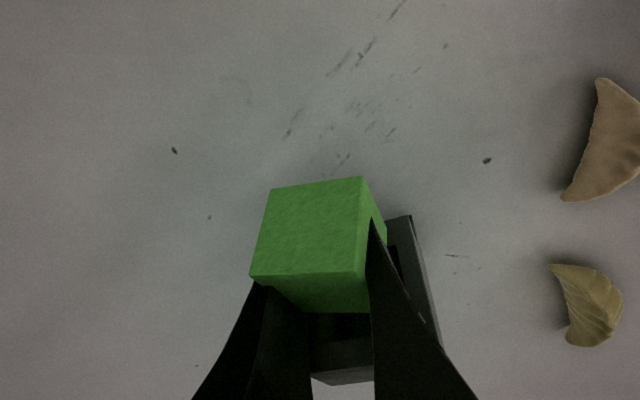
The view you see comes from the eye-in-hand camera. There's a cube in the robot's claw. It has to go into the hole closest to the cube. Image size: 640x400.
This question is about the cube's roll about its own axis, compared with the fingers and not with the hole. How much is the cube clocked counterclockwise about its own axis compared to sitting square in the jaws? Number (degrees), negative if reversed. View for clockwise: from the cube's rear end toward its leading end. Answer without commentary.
-10
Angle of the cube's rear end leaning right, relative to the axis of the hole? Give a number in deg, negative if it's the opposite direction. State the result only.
0
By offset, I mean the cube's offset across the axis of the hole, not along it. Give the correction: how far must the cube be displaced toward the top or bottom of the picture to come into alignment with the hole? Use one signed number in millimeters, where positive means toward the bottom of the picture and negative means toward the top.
+5.1 mm
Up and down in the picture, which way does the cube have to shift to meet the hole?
Down
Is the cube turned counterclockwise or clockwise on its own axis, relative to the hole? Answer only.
Clockwise
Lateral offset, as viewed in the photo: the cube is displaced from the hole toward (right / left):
Left
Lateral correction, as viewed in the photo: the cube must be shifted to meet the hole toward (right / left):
Right
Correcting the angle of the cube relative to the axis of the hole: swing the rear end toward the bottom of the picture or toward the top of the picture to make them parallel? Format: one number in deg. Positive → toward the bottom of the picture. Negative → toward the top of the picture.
+1
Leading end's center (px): x=342, y=269
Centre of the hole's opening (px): x=359, y=291
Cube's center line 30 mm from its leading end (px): x=311, y=230
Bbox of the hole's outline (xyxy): [316, 244, 413, 343]
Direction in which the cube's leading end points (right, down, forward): [0.37, 0.57, 0.74]
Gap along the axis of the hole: 11.1 mm
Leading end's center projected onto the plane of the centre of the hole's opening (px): x=351, y=280
